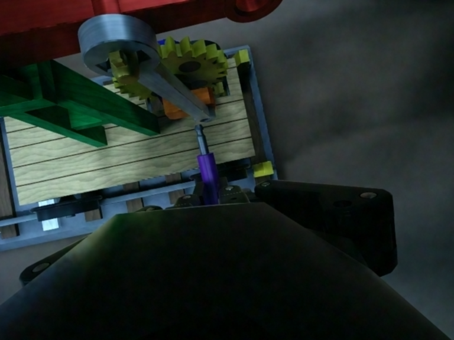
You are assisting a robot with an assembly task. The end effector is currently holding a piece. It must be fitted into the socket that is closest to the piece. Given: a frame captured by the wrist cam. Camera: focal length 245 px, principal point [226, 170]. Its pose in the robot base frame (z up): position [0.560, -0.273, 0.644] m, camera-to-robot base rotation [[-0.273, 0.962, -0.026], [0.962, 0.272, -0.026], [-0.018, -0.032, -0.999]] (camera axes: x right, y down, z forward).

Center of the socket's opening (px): [205, 120]
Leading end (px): [198, 124]
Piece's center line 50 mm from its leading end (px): [215, 196]
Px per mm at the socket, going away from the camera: 0.3
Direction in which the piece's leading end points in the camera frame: [-0.22, -0.96, -0.19]
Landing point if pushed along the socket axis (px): [197, 120]
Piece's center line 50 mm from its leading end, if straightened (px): [213, 199]
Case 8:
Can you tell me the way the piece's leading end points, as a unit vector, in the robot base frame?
[-0.86, -0.46, 0.22]
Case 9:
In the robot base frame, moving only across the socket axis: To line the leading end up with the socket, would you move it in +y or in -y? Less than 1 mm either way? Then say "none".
+y
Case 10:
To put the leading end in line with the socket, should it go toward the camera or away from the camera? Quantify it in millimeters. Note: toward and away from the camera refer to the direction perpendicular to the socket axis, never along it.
Unclear from this view: somewhere between 3.0 mm toward and 9.0 mm away. A closer look or another angle would help.
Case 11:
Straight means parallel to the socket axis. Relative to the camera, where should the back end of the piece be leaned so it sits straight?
Toward the camera
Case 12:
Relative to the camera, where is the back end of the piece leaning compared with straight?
Away from the camera
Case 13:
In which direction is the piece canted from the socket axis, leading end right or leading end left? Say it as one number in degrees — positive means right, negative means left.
-1
